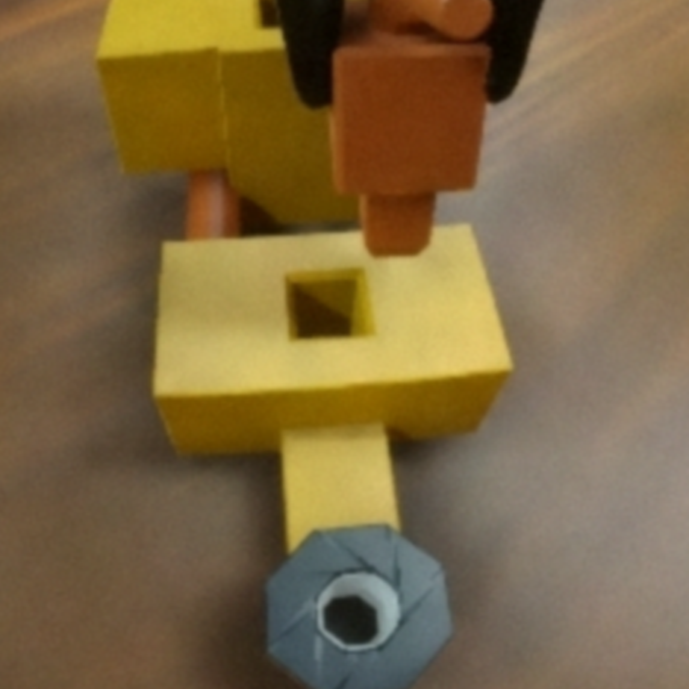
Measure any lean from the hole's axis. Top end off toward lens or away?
away
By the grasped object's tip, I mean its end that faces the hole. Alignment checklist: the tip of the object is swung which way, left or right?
right
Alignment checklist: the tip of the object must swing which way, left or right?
left
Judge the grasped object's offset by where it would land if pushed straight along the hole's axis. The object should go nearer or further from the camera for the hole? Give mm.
Nearer, 6 mm.
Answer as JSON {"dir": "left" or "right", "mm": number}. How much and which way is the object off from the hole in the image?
{"dir": "right", "mm": 7}
